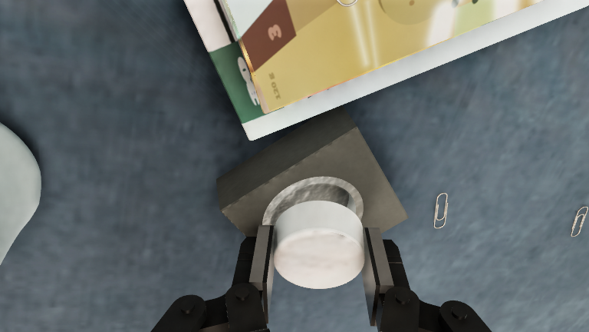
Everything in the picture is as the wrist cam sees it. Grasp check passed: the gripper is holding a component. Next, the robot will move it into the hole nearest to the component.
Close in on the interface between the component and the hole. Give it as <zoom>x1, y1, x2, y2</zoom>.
<zoom>240, 130, 390, 280</zoom>
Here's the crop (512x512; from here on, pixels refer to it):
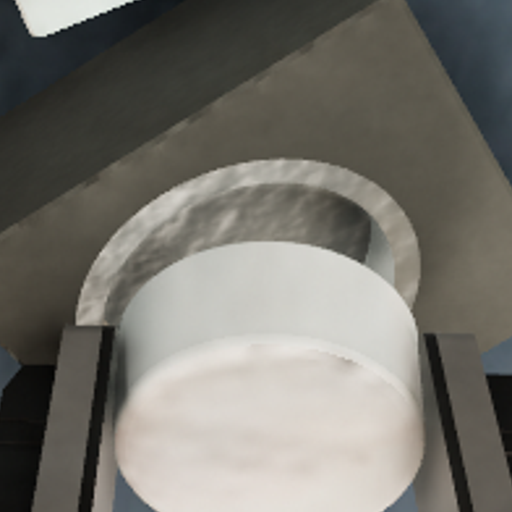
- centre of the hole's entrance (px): (251, 304)
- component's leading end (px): (266, 350)
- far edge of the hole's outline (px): (288, 400)
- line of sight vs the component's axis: 47°
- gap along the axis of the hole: 7.3 mm
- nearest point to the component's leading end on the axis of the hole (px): (265, 340)
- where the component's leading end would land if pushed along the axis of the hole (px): (252, 313)
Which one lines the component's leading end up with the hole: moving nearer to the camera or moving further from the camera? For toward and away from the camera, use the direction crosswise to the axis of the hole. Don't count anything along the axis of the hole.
nearer
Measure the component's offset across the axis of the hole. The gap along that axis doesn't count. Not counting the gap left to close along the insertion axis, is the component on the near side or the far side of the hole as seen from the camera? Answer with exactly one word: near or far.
far
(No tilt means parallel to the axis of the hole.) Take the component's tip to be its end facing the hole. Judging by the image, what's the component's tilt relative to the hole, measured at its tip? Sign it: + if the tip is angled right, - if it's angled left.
15°
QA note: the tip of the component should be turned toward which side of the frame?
Left
